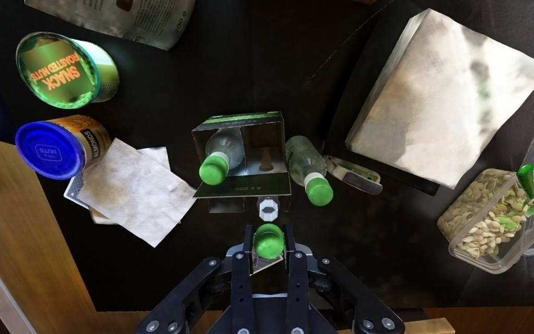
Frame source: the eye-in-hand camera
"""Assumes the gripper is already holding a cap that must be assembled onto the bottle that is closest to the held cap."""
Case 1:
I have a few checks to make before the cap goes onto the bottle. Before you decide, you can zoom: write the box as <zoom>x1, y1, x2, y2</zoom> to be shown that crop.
<zoom>210, 170, 310, 270</zoom>
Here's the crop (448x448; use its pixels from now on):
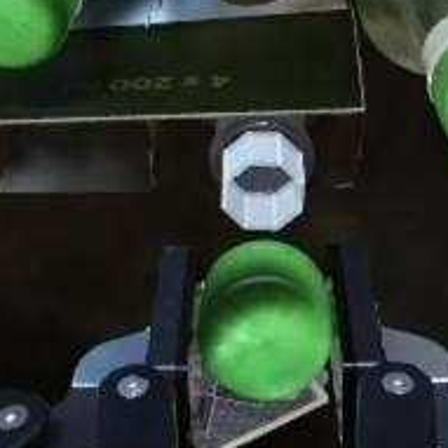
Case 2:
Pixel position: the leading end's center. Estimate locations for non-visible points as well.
(264, 301)
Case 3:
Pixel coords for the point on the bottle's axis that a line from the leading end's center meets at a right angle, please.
(265, 293)
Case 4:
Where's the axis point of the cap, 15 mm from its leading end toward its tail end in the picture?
(265, 335)
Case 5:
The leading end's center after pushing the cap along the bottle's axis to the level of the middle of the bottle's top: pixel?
(262, 202)
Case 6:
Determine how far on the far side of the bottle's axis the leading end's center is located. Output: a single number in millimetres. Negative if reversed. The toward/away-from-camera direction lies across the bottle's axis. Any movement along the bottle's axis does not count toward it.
+2
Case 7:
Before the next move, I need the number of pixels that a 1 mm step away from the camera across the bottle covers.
3.6
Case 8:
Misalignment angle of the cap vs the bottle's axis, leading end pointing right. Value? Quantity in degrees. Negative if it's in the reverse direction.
0
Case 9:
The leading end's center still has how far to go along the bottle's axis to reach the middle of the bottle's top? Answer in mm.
35 mm
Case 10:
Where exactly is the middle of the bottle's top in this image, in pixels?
(263, 195)
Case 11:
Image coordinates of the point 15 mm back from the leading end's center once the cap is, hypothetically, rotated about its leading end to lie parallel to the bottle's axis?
(266, 354)
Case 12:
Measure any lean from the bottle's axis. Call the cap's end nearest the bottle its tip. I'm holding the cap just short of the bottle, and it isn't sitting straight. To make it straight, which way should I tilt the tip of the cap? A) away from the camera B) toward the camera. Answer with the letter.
B
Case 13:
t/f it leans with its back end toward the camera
true
